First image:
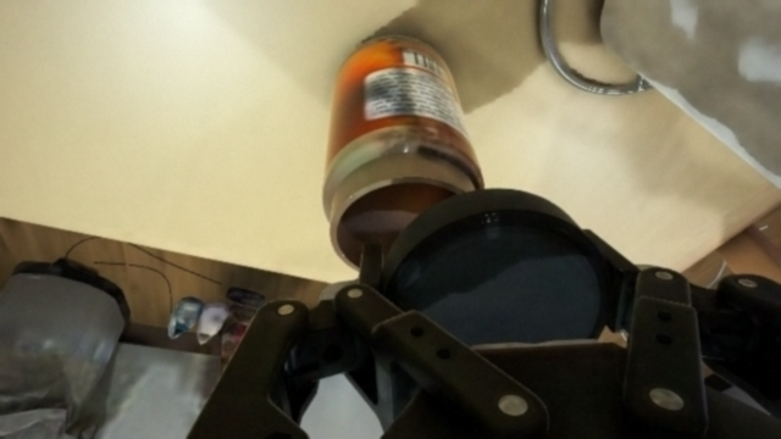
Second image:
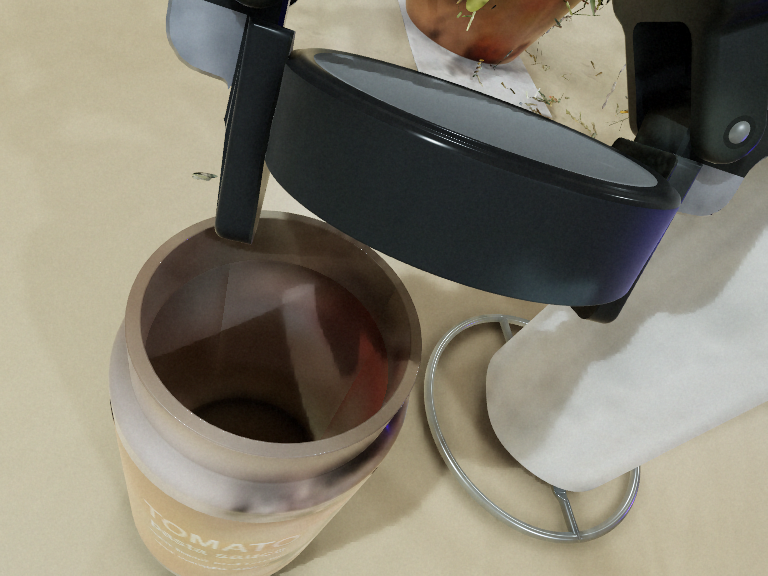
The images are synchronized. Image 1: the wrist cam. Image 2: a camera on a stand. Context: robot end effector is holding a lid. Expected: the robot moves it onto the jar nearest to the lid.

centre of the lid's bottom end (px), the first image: (484, 285)
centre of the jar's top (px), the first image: (407, 236)
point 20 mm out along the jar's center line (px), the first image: (410, 273)
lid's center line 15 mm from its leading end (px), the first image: (495, 311)
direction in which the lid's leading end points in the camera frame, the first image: [-0.03, -0.42, 0.91]
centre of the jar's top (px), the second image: (287, 313)
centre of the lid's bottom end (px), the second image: (449, 200)
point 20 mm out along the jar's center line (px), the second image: (304, 256)
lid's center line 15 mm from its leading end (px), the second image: (478, 126)
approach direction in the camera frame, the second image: [-0.31, 0.60, 0.74]
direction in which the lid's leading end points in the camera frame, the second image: [-0.30, 0.83, 0.47]
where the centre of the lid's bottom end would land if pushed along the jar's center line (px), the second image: (392, 301)
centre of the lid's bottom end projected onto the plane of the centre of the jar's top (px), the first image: (467, 215)

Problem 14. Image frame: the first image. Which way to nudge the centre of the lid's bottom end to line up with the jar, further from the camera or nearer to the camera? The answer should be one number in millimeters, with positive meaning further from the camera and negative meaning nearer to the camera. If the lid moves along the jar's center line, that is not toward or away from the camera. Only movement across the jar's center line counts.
6.4

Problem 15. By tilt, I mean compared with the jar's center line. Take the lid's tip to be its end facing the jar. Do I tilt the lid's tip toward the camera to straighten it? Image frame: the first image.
Yes.
